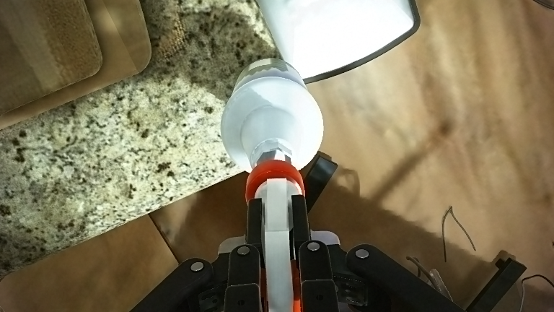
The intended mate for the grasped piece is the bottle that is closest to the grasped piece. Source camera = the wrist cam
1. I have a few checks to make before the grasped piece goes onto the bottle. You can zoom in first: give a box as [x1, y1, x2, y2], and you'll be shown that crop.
[170, 100, 370, 300]
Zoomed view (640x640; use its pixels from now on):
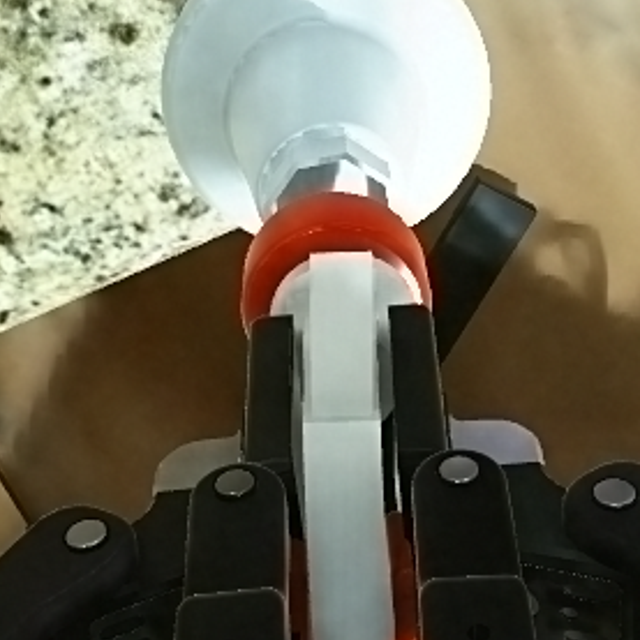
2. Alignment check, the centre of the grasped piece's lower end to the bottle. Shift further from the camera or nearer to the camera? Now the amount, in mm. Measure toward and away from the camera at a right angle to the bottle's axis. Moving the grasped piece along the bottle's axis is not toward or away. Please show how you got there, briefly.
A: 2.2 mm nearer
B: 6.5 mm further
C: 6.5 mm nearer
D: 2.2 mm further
Leading end at (335, 276), bottle at (332, 218)
Gap along the axis ≈ 23.7 mm
Pushed straight on, it lands at (332, 228)
Its miss has a component of 10.6 px further from the camera
Scale that way ≈ 4.72 px/mm
Offset = 10.6 / 4.72 = 2.2 mm
Answer: A
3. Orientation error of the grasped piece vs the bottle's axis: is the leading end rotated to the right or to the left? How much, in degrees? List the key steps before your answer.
Leading end at (335, 276)
50 mm back along its center line: (342, 415)
If it were straight, that would be at (342, 411)
The difference has a component of 0.1 px to the right
At about 6.78 px/mm, that's 0.1 / 6.78 = 0.0 mm
Its back end leans asin(0.0 / 50) = 0° that way
Answer: 0°
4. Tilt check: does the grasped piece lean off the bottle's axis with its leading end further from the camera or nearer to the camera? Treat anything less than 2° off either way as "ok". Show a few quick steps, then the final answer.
If it were straight, the grasped piece would be seen about 23° from end-on
It's seen about 24° from end-on
Its back end leans 24 - 23 = 1° further from the camera, so its leading end points nearer to the camera
Answer: ok
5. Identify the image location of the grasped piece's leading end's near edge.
(330, 191)
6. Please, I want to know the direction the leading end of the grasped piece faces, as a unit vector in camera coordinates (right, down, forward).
[-0.03, -0.35, 0.94]
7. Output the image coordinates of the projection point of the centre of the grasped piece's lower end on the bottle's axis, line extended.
(335, 265)
